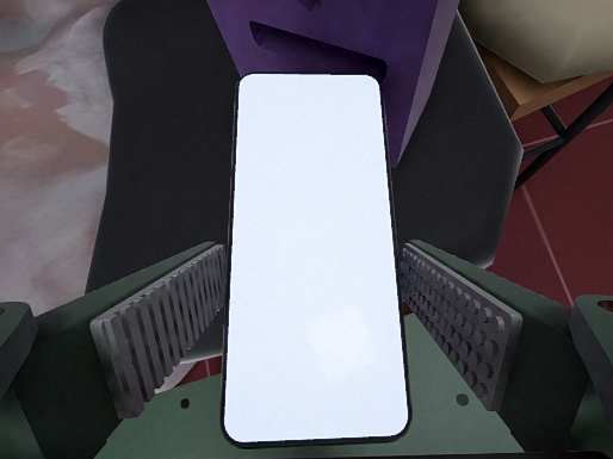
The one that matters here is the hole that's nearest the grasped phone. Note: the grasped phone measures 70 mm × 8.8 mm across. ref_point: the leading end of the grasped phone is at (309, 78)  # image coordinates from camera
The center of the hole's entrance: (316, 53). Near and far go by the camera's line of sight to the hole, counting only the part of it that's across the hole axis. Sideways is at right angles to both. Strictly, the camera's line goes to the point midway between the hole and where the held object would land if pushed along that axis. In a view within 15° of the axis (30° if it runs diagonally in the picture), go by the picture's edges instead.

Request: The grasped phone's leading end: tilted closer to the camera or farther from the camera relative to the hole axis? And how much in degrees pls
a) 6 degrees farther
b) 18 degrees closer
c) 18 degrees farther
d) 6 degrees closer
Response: c
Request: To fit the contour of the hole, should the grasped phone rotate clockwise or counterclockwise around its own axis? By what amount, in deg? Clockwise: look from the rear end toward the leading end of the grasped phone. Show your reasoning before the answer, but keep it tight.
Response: Across its leading end, its midline runs from (247, 77) to (371, 78)
Matched to the hole, that would run from (249, 84) to (372, 71)
So it's rolled about 7° clockwise
So: Counterclockwise, 7 degrees
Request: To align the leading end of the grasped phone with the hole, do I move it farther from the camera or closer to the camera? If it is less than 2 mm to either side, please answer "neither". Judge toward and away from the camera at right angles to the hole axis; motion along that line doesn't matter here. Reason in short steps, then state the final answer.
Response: Leading end at (309, 78), hole at (316, 53)
Gap along the axis ≈ 14.9 mm
Pushed straight in, it lands at (322, 53)
Its miss has a component of 4.3 px closer to the camera
Scale that way ≈ 1.55 px/mm
Offset = 4.3 / 1.55 = 2.8 mm
So: Farther
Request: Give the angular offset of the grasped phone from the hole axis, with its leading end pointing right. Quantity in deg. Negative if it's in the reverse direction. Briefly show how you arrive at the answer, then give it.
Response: Leading end at (309, 78)
50 mm back along its center line: (311, 168)
If it were straight, that would be at (264, 165)
The difference has a component of 41.4 px right
At about 2.28 px/mm, that's 41.4 / 2.28 = 18.2 mm
Its rear end leans asin(18.2 / 50) = 21° that way, so its leading end points left
So: -21
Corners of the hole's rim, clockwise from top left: (246, 19), (388, 61), (384, 86), (256, 46)
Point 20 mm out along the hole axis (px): (298, 86)
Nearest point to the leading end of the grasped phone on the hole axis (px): (303, 77)
